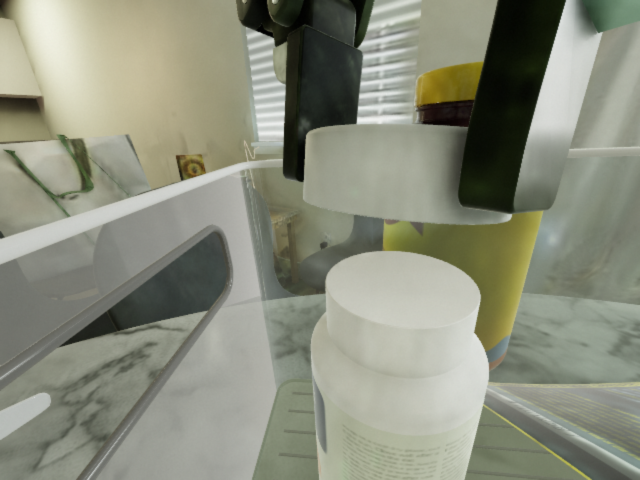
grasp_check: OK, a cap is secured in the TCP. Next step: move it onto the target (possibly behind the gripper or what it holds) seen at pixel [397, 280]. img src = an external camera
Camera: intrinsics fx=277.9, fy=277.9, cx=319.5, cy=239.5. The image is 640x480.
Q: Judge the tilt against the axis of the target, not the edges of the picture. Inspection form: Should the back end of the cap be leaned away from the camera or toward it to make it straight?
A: The back end should be leaned 8° toward the camera.

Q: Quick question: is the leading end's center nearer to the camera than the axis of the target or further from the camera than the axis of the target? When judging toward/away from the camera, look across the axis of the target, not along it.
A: nearer

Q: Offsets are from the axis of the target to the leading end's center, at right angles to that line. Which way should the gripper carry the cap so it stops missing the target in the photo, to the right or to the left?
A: It should carry it to the right.

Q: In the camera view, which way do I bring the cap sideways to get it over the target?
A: To the right

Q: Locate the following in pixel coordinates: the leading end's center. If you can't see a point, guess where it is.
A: (397, 205)

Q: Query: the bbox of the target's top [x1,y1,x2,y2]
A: [325, 250, 480, 327]

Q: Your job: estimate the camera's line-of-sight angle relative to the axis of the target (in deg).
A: 60

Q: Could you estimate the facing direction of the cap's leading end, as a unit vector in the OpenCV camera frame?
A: [-0.06, 0.96, 0.26]

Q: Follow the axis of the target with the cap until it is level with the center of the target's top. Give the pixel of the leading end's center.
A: (393, 283)
